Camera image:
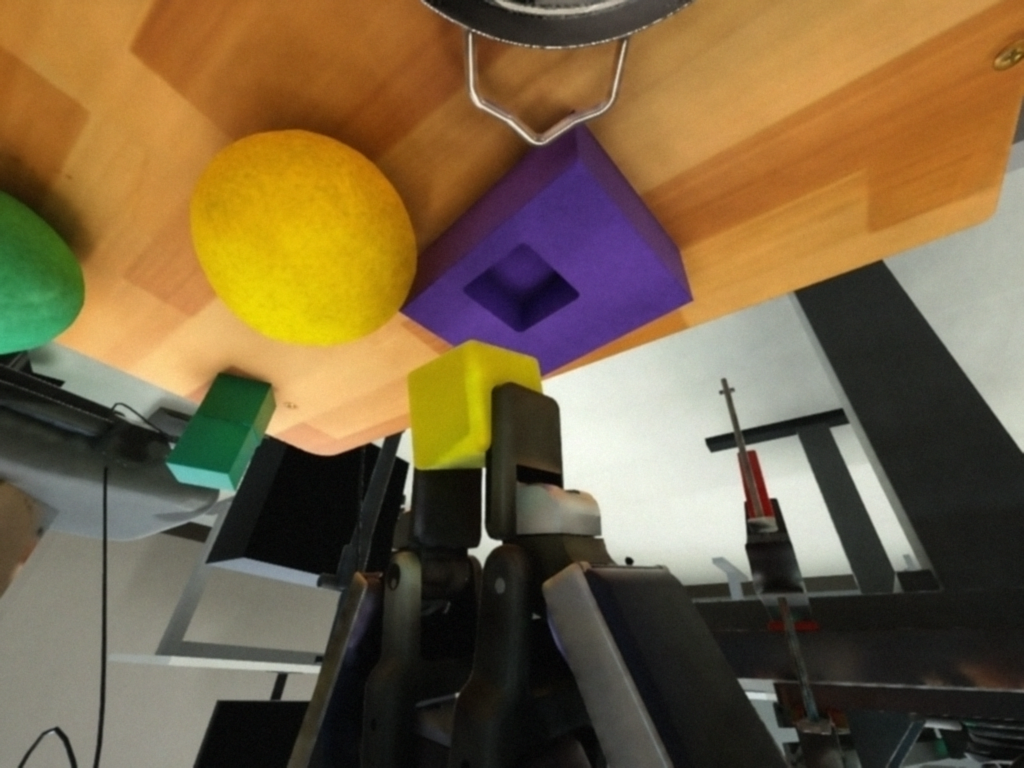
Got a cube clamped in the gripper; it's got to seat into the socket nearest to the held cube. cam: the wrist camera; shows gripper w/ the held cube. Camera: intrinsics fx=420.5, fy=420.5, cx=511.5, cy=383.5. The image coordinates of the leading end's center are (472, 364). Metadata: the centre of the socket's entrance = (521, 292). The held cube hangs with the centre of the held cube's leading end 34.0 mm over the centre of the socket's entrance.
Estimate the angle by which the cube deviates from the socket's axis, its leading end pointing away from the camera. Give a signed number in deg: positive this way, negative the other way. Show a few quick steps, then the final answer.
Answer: If it were straight, the cube would be seen about 53° from end-on
It's seen about 70° from end-on
Its tail end leans 70 - 53 = 17° farther from the camera, so its leading end points closer to the camera
Final answer: -17
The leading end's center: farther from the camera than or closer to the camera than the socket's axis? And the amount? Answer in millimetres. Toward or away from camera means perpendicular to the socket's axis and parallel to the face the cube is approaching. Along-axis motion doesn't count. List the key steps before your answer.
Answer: Leading end at (472, 364), socket at (521, 292)
Gap along the axis ≈ 34.0 mm
Pushed straight in, it lands at (482, 286)
Its miss has a component of 2.1 px closer to the camera
Scale that way ≈ 2.17 px/mm
Offset = 2.1 / 2.17 = 1.0 mm
Final answer: Closer, 1.0 mm
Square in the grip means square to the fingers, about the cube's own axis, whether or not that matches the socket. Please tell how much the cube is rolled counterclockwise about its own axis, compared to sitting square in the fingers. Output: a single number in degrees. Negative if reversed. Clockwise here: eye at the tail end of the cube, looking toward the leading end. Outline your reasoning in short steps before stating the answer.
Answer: Across its leading end, its midline runs from (442, 378) to (508, 347)
Square in the fingers, that would run from (444, 379) to (505, 346)
So it's rolled about 4° clockwise
Final answer: -4
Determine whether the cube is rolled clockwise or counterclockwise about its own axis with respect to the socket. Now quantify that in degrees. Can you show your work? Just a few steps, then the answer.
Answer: Across its leading end, its midline runs from (442, 378) to (508, 347)
Matched to the socket, that would run from (443, 378) to (507, 346)
So it's rolled about 2° clockwise
Final answer: Clockwise, 2 deg
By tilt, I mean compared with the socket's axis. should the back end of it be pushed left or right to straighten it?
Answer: left
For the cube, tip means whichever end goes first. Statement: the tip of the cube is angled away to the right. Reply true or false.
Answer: false
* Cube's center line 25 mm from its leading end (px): (483, 446)
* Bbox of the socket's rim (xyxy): [460, 240, 582, 334]
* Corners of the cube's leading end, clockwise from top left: (404, 371), (470, 336), (539, 356), (474, 384)
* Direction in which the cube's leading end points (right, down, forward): [-0.14, -0.95, 0.29]
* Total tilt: 21 deg
